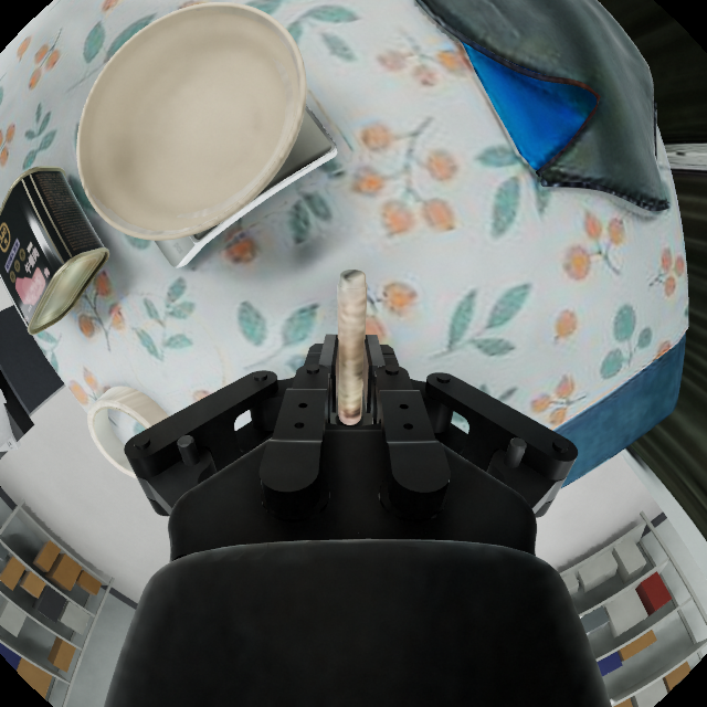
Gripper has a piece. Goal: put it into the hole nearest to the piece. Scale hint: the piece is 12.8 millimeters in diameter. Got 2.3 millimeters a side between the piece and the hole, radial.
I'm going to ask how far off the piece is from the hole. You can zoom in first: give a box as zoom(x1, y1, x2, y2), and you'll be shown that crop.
zoom(270, 350, 400, 480)
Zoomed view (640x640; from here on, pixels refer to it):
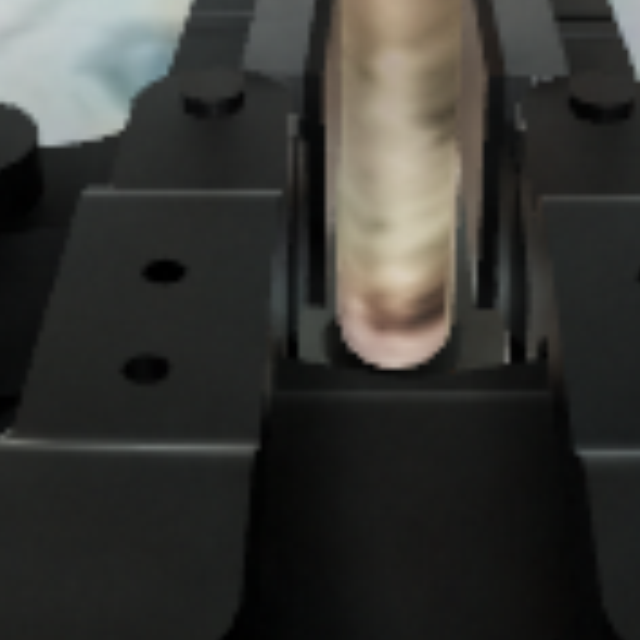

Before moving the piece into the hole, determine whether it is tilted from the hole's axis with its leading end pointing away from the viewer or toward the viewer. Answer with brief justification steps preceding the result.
Leading end at (394, 344)
30 mm back along its center line: (398, 142)
If it were straight, that would be at (396, 116)
The difference has a component of 22.1 px toward the viewer
At about 4.59 px/mm, that's 22.1 / 4.59 = 4.8 mm
Its back end leans asin(4.8 / 30) = 9° that way, so its leading end points away from the viewer
Answer: away

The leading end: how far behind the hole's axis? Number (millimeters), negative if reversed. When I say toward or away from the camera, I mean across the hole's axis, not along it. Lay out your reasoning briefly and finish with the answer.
Leading end at (394, 344), hole at (393, 341)
Gap along the axis ≈ 2.4 mm
Pushed straight in, it lands at (394, 360)
Its miss has a component of 19.5 px toward the viewer
Scale that way ≈ 5.07 px/mm
Offset = 19.5 / 5.07 = 3.8 mm
Answer: -3.8
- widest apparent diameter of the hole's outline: 146 px
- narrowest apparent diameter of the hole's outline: 86 px
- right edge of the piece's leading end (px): (439, 345)
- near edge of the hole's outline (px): (393, 386)
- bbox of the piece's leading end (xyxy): [349, 313, 439, 377]
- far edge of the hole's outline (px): (394, 299)
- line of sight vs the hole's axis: 54 degrees
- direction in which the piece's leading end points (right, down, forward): [-0.02, 0.83, 0.56]
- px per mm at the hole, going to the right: 8.4
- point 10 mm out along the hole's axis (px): (394, 271)
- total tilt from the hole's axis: 9 degrees
